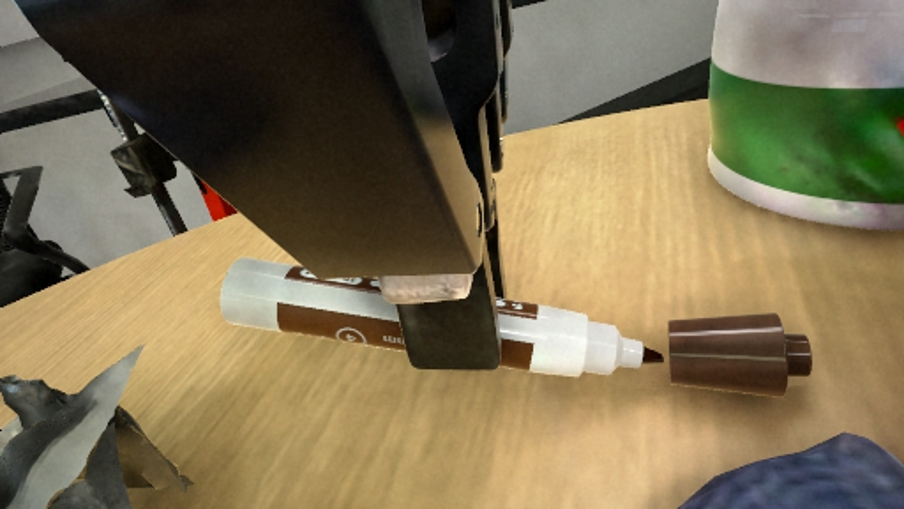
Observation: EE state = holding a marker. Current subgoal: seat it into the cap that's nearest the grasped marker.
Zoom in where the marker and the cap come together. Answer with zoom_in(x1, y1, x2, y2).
zoom_in(550, 270, 730, 450)
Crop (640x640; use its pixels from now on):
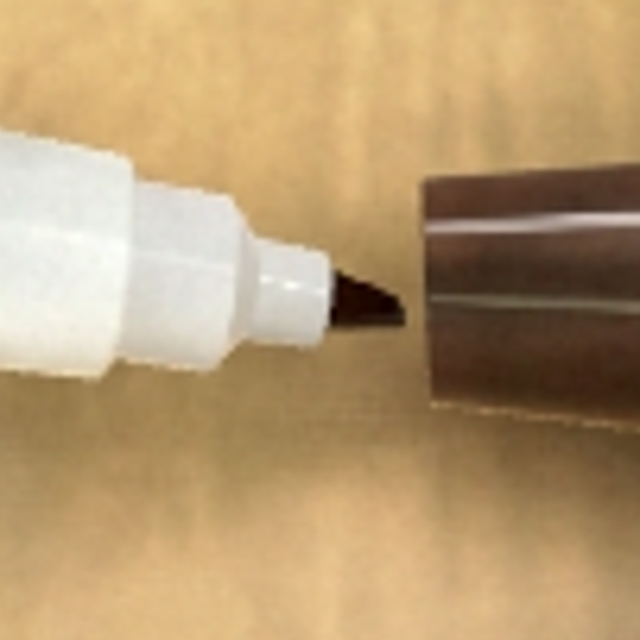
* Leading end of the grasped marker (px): [413, 316]
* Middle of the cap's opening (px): [425, 290]
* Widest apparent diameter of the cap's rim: 204 px
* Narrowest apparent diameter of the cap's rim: 3 px
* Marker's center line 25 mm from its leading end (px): [48, 258]
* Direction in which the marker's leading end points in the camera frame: [0.98, 0.14, -0.11]
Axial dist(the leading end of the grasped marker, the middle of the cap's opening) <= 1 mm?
Yes
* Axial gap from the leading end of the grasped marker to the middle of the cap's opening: 0.9 mm
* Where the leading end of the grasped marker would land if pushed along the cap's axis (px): [426, 316]
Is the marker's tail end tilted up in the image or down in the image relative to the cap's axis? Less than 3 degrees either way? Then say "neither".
Up
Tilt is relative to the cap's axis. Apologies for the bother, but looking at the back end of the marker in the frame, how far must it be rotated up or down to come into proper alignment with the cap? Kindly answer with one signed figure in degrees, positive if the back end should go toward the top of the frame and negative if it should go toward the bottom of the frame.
-7.8°
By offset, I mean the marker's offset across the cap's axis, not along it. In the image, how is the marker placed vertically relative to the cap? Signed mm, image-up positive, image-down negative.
-1.7 mm
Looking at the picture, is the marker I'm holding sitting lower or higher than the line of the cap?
lower
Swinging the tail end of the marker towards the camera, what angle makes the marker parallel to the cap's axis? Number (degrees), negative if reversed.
-17.5
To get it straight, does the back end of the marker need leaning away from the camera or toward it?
Away from the camera
